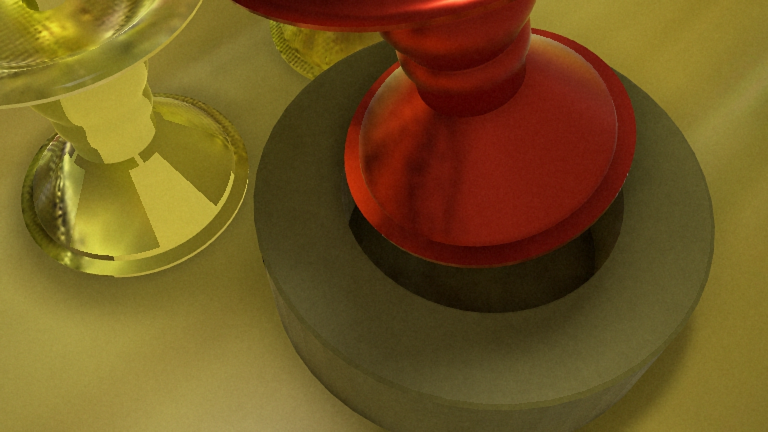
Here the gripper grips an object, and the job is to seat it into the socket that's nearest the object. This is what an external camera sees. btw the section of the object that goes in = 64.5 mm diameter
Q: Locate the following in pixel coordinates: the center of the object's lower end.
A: (484, 139)
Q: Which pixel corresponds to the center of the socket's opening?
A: (481, 184)
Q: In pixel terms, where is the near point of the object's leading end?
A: (461, 268)
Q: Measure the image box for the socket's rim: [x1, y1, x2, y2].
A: [341, 80, 624, 312]
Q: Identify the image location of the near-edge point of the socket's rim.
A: (457, 309)
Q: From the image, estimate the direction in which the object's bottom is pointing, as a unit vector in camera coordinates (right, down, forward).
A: [0.24, 0.49, 0.84]
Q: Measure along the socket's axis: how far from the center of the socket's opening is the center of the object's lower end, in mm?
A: 12.5 mm
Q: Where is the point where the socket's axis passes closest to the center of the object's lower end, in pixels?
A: (488, 152)
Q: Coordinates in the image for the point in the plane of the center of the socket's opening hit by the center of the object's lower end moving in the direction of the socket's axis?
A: (478, 172)
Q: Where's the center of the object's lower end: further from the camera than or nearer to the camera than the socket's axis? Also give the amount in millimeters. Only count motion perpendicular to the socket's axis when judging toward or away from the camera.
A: further, 3.4 mm
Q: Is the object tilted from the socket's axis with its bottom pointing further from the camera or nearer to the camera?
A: further
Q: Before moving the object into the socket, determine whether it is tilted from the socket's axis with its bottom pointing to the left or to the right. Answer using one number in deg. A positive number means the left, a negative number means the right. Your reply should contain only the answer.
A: -13
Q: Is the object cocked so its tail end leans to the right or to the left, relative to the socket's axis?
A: left
